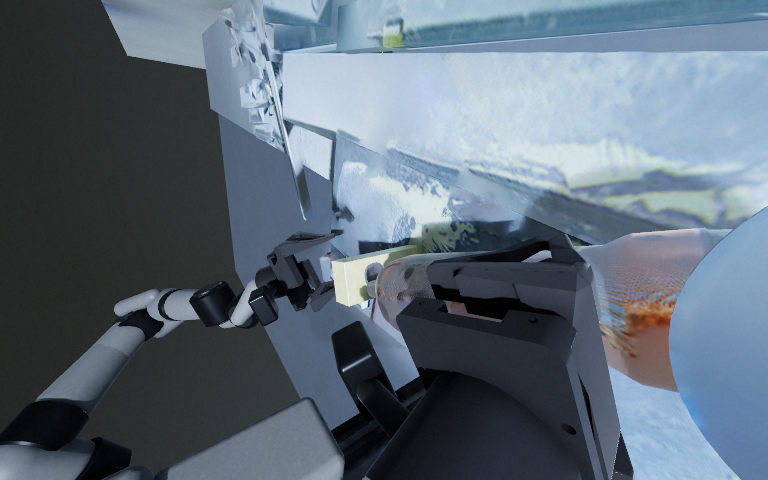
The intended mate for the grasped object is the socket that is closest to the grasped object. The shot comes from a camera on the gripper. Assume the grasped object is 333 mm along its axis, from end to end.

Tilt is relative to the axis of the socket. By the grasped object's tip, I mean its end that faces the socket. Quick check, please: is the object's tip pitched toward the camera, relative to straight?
Yes
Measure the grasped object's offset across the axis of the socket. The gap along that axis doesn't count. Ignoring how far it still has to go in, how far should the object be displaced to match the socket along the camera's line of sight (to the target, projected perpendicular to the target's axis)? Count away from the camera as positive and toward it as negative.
+6.0 mm
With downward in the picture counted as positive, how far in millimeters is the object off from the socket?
+14.3 mm
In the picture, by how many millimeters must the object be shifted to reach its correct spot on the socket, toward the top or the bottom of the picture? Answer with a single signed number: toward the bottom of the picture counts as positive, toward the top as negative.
-14.3 mm
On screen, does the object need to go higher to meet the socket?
Yes
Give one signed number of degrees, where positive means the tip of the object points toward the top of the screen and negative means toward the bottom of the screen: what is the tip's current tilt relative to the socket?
-7
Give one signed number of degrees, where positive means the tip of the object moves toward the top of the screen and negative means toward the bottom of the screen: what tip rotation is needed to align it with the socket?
7
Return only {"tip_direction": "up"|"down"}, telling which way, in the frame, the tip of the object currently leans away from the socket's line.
{"tip_direction": "down"}
